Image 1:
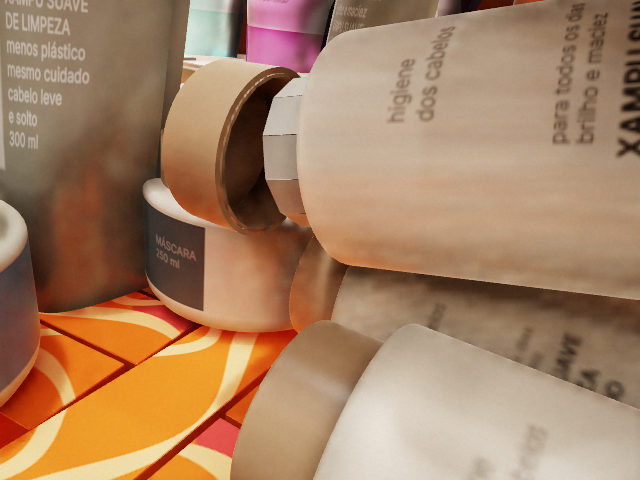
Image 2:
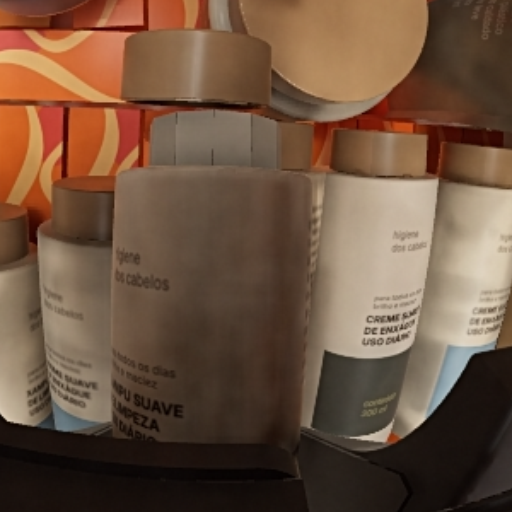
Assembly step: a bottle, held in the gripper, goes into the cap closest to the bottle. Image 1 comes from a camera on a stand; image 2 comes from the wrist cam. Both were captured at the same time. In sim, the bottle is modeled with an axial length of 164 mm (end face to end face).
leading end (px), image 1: (307, 153)
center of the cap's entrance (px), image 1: (274, 155)
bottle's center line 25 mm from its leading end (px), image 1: (391, 152)
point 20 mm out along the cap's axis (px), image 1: (339, 172)
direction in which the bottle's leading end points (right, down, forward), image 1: [-0.85, -0.08, 0.52]
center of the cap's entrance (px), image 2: (195, 104)
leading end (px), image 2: (215, 126)
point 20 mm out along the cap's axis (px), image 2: (192, 170)
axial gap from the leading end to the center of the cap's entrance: 6.3 mm
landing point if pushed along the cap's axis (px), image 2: (216, 105)
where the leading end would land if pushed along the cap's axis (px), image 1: (288, 148)
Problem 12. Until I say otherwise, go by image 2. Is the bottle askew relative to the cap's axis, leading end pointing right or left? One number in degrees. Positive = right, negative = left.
-1
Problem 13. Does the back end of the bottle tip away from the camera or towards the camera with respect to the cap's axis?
towards
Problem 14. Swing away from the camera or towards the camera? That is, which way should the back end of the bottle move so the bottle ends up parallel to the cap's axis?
away
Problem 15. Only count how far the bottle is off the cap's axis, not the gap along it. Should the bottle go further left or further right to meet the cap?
left
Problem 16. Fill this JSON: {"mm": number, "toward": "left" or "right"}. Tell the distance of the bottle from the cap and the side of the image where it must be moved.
{"mm": 6.4, "toward": "left"}
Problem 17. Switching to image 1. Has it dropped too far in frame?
No
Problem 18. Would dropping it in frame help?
Yes
